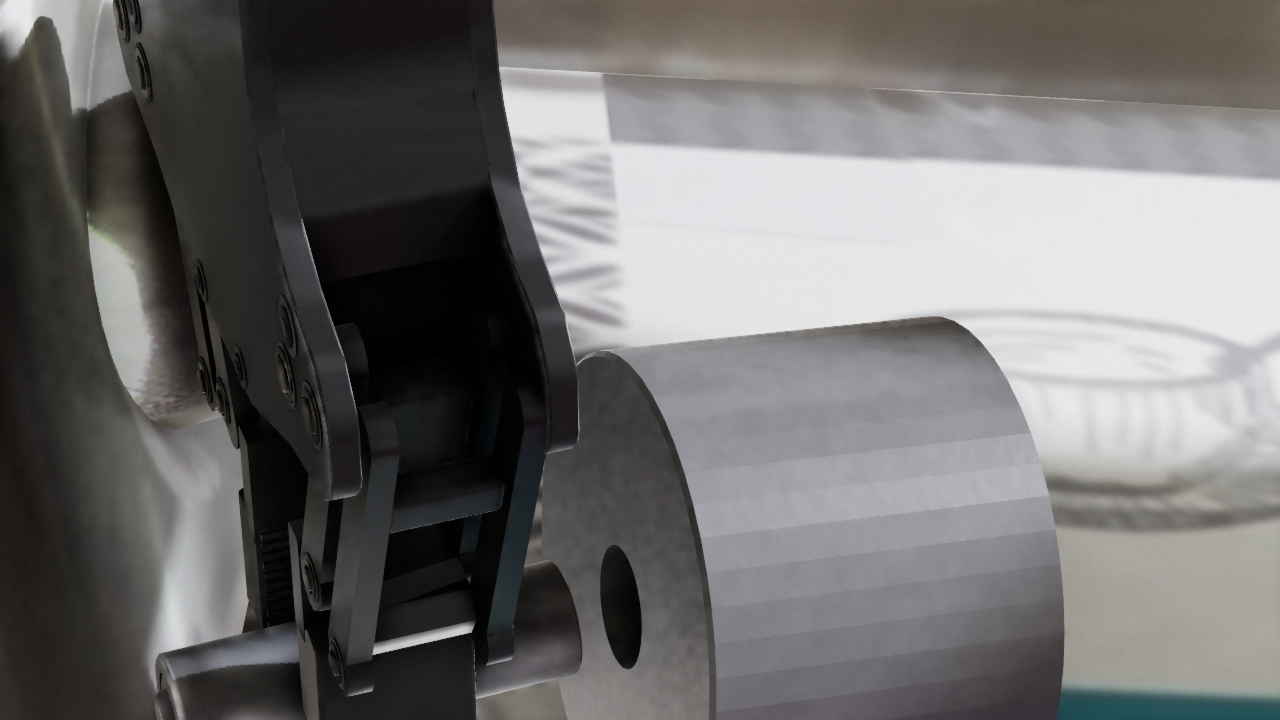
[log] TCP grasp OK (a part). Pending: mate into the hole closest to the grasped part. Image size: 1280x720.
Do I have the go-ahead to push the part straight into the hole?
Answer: No. Tilt the part's rear end 6.4° toward the top of the picture and 2.9° toward the viewer, pivoting on its leading end. Then push it straight in.
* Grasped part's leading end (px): (564, 616)
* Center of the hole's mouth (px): (620, 607)
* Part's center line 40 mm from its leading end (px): (228, 698)
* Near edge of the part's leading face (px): (579, 614)
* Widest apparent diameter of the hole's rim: 126 px
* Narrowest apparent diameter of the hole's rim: 39 px
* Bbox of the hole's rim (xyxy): [600, 544, 641, 669]
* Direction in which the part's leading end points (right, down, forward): [0.94, -0.21, 0.28]
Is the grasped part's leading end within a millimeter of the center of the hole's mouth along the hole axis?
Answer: No
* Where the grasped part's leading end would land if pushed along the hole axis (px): (621, 609)
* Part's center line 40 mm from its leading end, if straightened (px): (225, 659)
